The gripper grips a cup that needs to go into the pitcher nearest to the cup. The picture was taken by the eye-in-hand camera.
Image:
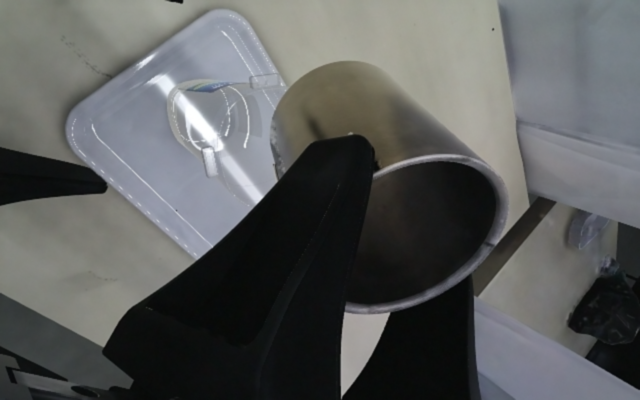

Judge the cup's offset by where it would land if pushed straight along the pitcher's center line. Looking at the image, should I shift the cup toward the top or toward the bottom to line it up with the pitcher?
Shift it toward the bottom of the image.
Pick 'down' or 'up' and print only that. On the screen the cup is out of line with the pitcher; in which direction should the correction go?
down
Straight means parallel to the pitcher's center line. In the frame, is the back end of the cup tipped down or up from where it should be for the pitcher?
down
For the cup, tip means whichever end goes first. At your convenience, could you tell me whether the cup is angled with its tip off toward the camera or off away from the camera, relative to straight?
Away
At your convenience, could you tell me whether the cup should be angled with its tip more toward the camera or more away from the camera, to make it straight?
Toward
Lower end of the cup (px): (340, 132)
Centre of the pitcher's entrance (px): (280, 150)
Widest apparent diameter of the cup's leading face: 144 px
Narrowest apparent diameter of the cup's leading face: 122 px
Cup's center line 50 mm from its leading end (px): (375, 193)
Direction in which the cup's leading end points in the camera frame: [-0.23, -0.61, 0.76]
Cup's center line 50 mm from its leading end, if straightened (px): (416, 155)
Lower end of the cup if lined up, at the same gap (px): (330, 173)
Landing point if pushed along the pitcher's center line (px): (287, 116)
